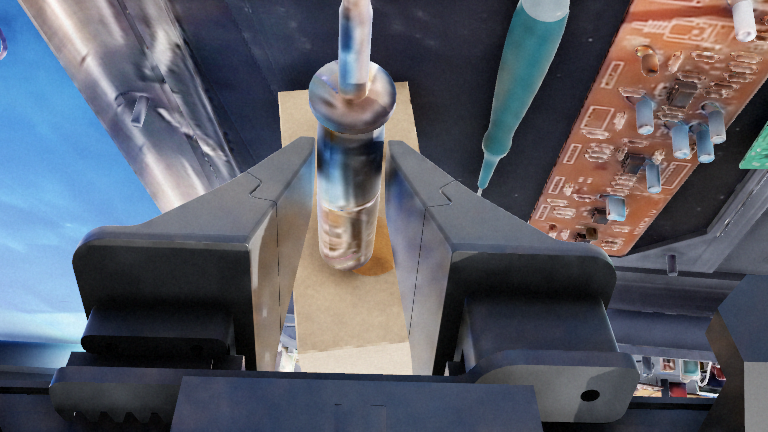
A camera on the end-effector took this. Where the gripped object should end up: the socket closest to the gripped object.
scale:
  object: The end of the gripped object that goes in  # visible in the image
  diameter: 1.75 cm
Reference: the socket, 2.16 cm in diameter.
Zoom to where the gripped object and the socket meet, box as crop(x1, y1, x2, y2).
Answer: crop(250, 120, 450, 320)
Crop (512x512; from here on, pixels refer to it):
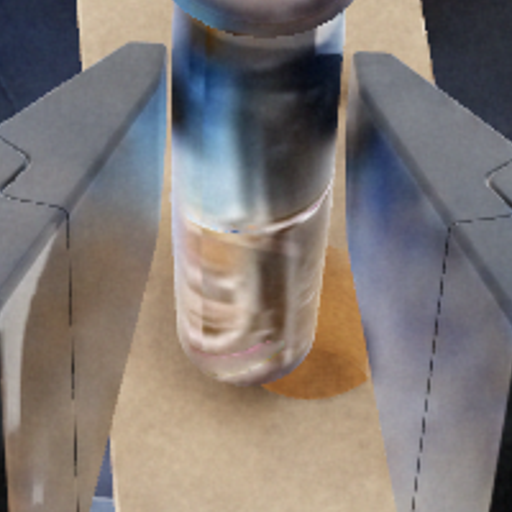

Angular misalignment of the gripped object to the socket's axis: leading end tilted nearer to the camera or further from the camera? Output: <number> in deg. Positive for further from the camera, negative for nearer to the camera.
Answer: 0

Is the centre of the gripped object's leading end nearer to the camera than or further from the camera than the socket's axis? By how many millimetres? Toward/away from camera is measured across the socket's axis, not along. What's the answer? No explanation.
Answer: Nearer, 1.9 mm

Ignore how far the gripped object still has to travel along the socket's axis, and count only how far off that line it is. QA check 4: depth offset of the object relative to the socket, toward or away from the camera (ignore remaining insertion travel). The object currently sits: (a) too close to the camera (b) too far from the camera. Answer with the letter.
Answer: a

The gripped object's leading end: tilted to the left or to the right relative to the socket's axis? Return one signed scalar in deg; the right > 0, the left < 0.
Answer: -2

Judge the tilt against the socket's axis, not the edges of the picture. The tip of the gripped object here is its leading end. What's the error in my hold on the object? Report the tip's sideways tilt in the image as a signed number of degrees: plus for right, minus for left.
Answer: -2°

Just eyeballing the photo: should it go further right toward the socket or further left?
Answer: It should go further right.

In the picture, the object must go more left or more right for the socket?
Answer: More right
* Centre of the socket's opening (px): [309, 319]
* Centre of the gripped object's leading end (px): [246, 328]
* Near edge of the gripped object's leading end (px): [245, 391]
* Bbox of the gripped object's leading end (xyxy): [177, 267, 315, 391]
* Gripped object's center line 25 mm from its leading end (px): [250, 232]
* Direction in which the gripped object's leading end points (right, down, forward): [-0.06, 0.47, 0.88]
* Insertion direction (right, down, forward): [-0.03, 0.46, 0.89]
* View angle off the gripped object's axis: 26°
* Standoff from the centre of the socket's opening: 1.6 mm
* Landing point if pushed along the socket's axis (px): [246, 333]
